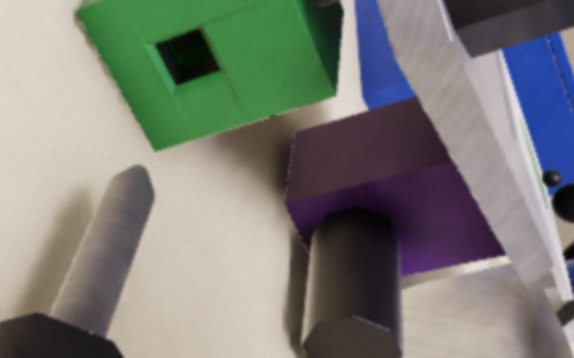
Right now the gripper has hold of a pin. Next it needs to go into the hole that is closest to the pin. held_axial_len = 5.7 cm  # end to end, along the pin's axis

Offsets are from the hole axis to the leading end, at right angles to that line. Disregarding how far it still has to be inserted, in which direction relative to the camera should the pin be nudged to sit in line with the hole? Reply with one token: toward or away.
toward
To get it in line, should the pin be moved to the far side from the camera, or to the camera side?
To the camera side, 1.5 mm.
